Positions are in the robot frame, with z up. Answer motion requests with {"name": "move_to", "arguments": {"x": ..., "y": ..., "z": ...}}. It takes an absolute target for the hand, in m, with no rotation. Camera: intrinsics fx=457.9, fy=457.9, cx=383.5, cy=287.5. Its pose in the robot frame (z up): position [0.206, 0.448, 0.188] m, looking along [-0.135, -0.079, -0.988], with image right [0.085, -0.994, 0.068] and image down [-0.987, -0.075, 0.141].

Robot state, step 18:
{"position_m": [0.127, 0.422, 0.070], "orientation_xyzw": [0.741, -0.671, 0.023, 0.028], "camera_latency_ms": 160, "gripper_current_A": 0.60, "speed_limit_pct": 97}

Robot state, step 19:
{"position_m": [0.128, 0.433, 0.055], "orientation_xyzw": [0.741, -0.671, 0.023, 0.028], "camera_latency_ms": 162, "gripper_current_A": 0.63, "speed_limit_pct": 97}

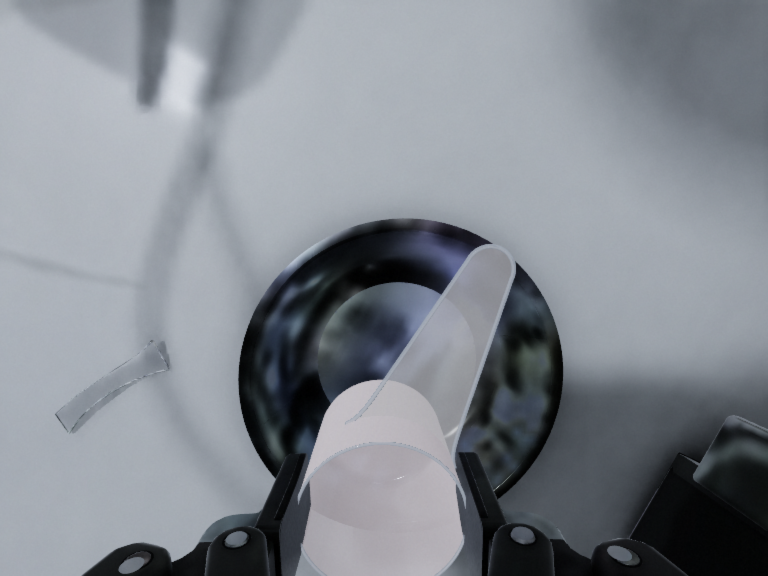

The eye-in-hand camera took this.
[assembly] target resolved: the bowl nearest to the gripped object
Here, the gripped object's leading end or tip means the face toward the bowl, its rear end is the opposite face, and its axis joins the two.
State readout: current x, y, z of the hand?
[0.128, 0.433, 0.055]

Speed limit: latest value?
97%
